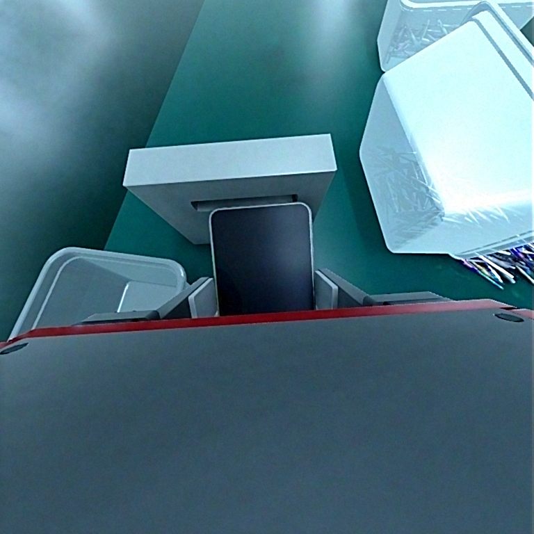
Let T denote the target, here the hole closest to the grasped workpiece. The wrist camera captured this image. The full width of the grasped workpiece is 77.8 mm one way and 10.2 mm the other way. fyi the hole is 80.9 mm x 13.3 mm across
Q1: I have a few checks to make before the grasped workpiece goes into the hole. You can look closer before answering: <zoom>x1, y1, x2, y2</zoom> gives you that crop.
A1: <zoom>150, 150, 420, 420</zoom>
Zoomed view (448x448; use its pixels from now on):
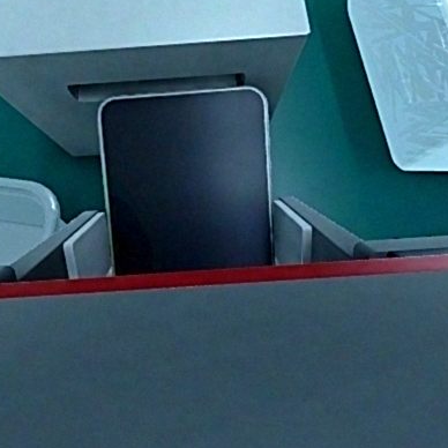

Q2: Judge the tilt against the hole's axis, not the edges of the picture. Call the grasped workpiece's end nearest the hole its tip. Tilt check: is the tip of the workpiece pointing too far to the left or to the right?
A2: left

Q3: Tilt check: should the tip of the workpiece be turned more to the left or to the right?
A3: right

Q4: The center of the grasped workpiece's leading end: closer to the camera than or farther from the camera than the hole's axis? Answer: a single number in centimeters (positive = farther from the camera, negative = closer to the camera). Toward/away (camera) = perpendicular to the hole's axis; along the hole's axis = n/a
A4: -0.13

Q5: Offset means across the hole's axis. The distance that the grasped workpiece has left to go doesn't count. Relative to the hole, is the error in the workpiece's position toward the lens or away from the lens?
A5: Toward the lens

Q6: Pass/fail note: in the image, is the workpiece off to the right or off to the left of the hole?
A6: Off to the right

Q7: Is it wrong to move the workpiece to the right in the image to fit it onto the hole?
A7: Yes

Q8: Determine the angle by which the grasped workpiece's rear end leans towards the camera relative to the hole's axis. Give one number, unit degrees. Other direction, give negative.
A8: -18.9

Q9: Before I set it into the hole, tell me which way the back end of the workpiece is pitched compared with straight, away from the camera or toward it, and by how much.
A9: Away from the camera by 18.9°
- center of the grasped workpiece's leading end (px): [180, 92]
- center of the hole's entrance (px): [157, 88]
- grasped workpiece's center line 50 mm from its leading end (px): [188, 199]
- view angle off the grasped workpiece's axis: 74.1 degrees
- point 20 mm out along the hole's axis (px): [158, 127]
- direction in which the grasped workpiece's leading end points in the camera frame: [-0.07, -0.99, -0.07]
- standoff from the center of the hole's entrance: 0.30 cm
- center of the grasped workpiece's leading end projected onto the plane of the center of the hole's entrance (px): [180, 86]
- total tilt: 19.1 degrees
